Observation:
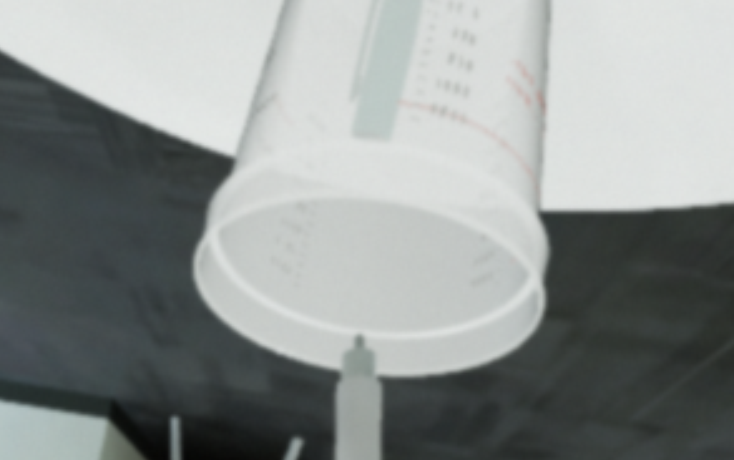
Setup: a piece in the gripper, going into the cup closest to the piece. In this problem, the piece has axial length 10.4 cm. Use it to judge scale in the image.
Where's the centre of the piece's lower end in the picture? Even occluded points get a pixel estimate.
(359,334)
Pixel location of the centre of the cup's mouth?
(361,306)
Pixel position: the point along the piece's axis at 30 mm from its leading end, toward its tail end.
(357,437)
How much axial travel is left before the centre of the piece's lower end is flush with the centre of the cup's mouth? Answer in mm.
9 mm
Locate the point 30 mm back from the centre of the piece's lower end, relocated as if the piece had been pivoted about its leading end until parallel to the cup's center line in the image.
(339,441)
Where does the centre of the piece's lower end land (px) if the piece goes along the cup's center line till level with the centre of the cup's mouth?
(365,303)
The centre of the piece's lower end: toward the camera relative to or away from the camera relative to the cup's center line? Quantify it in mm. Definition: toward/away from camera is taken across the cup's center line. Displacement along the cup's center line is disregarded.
toward, 2 mm
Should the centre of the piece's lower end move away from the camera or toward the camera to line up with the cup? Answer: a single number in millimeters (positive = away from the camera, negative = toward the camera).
2
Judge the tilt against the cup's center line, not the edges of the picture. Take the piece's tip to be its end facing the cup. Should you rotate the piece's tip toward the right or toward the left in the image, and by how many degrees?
Toward the right, 8.7°
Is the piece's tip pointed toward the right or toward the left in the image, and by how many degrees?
Toward the left, 8.7°
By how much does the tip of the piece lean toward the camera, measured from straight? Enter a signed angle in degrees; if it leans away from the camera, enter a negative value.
-7.4°
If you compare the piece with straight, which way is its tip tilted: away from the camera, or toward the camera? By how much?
Away from the camera, 7.4 degrees
